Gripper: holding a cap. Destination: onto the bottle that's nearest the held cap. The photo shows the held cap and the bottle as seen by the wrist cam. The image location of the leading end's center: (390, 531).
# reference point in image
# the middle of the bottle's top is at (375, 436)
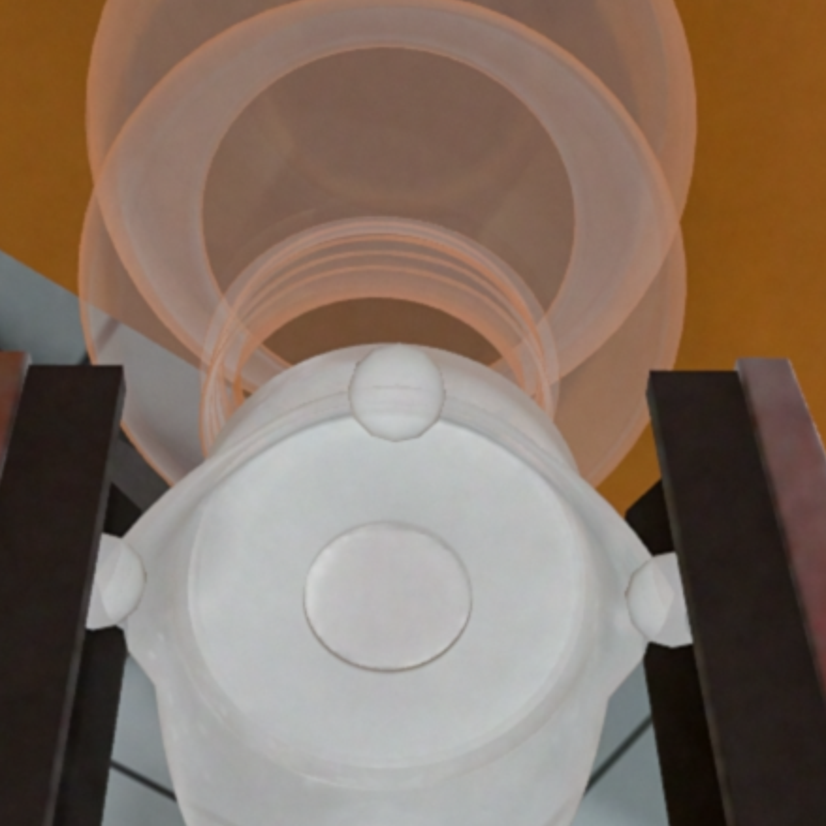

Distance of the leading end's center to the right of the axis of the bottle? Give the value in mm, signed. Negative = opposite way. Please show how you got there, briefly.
Leading end at (390, 531), bottle at (375, 436)
Gap along the axis ≈ 15.7 mm
Pushed straight on, it lands at (393, 452)
Its miss has a component of 19.1 px right
Scale that way ≈ 9.44 px/mm
Offset = 19.1 / 9.44 = 2.0 mm
=> +2.0

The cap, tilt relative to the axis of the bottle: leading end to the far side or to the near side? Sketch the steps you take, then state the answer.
If it were straight, the cap would be seen about 32° from end-on
It's seen about 23° from end-on
Its rear end leans 32 - 23 = 9° to the near side, so its leading end points to the far side
=> Far side

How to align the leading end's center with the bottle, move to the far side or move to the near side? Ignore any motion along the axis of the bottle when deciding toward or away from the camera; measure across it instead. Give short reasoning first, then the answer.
Leading end at (390, 531), bottle at (375, 436)
Gap along the axis ≈ 15.7 mm
Pushed straight on, it lands at (393, 452)
Its miss has a component of 15.6 px to the far side
Scale that way ≈ 8.23 px/mm
Offset = 15.6 / 8.23 = 1.9 mm
=> Near side

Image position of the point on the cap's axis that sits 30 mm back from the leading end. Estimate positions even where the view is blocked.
(384, 683)

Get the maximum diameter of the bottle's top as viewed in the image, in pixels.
347 px

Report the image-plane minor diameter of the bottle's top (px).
298 px

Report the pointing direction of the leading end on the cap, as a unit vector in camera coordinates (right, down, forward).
[-0.05, -0.30, 0.95]

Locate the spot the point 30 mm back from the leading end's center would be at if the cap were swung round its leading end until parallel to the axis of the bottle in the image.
(383, 732)

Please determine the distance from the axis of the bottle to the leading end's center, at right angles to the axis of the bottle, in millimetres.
2.8 mm
